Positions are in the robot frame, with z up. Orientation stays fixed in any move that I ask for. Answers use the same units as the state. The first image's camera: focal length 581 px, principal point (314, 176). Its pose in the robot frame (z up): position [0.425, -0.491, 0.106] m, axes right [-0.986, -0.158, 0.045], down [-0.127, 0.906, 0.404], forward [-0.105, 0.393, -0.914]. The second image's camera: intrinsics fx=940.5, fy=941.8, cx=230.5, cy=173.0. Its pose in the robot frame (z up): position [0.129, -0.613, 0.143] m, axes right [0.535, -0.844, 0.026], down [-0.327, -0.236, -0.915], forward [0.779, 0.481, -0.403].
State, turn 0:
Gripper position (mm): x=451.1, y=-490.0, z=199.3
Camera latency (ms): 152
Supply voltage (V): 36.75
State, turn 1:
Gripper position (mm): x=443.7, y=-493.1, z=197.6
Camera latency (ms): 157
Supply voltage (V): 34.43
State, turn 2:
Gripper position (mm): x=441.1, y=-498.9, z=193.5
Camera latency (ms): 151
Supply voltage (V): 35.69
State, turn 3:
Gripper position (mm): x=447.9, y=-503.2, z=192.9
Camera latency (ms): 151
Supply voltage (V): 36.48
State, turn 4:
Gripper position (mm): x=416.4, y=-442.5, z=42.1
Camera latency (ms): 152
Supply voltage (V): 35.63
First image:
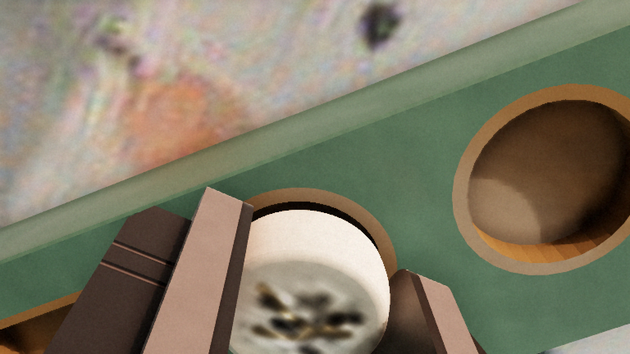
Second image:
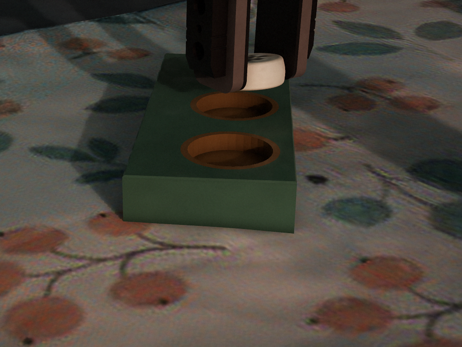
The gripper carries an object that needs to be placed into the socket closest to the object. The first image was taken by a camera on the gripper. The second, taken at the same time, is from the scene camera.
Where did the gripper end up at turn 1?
x=443.7, y=-493.1, z=197.6
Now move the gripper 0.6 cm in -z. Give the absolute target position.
x=416.4, y=-442.5, z=36.1
